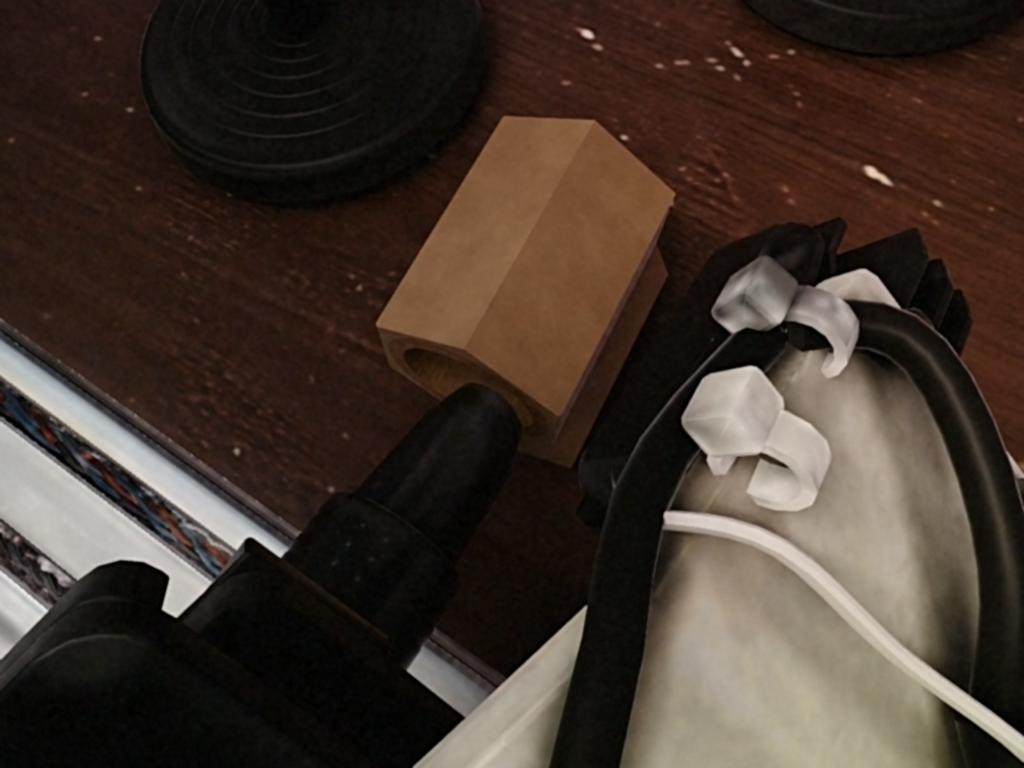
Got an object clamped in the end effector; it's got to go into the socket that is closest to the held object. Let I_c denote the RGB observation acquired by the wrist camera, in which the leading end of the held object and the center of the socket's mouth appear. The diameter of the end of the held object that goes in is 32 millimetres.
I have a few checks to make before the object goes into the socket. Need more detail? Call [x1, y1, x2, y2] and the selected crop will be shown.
[320, 250, 790, 720]
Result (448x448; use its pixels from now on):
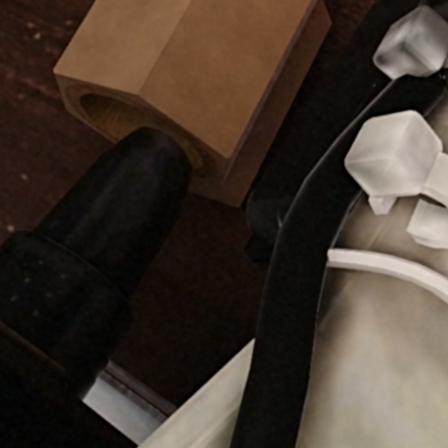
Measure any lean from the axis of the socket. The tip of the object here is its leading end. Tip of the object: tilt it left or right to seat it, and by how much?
Left by 7.0°
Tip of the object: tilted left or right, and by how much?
Right by 7.0°
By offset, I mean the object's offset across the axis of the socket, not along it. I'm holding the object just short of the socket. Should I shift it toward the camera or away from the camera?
I should shift it away from the camera.
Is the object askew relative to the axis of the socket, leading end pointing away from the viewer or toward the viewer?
Away
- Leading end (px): (166, 149)
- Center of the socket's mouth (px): (140, 132)
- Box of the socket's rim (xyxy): [80, 93, 202, 169]
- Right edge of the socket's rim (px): (201, 166)
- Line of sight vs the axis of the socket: 74.6°
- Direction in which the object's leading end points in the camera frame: [0.53, -0.74, 0.42]
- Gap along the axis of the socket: 4.5 mm
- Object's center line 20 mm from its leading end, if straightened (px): (124, 226)
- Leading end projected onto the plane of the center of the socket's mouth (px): (175, 132)
